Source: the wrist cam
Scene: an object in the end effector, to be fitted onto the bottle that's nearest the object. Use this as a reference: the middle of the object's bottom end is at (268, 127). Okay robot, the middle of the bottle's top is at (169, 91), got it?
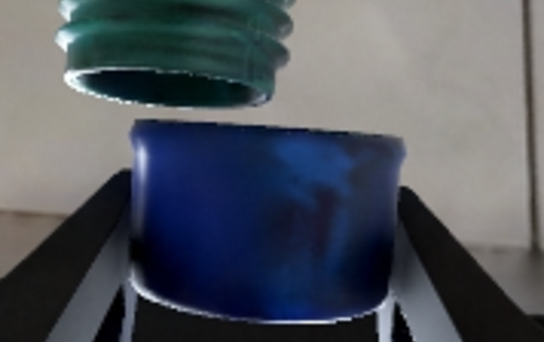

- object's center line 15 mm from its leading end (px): (260, 249)
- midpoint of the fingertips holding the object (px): (262, 212)
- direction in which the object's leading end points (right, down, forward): [0.07, -0.99, 0.14]
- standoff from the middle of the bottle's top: 3.9 mm
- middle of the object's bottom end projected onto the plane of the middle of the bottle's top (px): (270, 97)
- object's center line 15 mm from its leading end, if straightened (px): (260, 250)
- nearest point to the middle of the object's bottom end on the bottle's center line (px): (166, 121)
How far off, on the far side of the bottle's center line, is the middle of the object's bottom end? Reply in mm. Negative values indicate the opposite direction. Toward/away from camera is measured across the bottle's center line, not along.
-1.4
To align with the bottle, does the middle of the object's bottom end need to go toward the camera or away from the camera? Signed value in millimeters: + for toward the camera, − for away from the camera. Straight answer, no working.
-1.4
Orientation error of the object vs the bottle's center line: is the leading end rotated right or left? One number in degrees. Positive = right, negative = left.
-1
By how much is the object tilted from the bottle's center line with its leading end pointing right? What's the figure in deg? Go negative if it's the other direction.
-1
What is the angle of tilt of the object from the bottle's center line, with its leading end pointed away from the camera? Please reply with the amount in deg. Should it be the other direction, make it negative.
-9
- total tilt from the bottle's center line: 9°
